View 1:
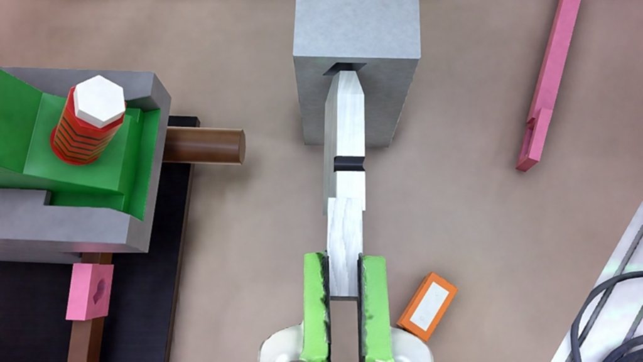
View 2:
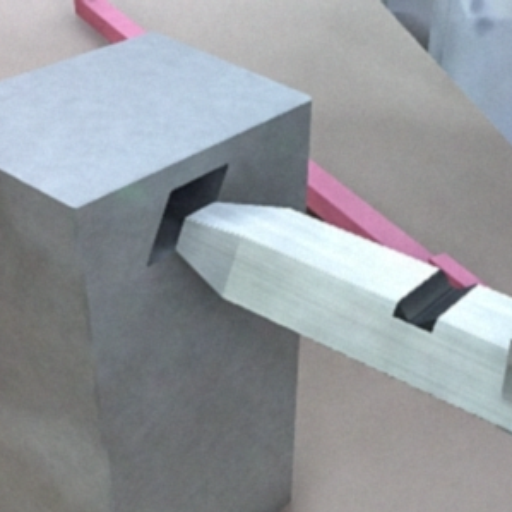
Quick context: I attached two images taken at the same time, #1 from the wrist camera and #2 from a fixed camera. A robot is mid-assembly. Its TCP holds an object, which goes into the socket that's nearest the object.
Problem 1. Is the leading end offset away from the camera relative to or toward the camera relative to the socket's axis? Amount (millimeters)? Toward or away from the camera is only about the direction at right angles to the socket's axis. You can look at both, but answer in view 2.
away, 1.1 mm
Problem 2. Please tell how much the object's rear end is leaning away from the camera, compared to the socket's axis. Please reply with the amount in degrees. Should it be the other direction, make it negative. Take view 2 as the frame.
-1
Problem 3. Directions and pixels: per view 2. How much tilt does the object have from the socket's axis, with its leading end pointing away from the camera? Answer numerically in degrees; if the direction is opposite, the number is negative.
+1
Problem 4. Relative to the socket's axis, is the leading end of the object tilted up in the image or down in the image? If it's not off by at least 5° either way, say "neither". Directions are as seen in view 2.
neither
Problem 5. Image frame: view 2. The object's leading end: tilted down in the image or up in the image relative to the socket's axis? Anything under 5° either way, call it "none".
none
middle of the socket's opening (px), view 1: (344, 69)
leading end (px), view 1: (344, 73)
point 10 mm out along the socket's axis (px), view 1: (343, 91)
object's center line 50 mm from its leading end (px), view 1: (343, 190)
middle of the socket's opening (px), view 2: (188, 214)
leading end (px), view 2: (194, 225)
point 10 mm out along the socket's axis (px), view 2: (239, 240)
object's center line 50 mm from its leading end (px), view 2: (486, 351)
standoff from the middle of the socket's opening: 0.9 mm
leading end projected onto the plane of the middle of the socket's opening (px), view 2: (189, 223)
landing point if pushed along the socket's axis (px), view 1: (344, 71)
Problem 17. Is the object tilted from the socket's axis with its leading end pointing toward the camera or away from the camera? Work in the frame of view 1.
away
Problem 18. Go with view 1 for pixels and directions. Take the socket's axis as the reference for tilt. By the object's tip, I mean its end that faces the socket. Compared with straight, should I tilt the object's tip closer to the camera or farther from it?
Closer to the camera.
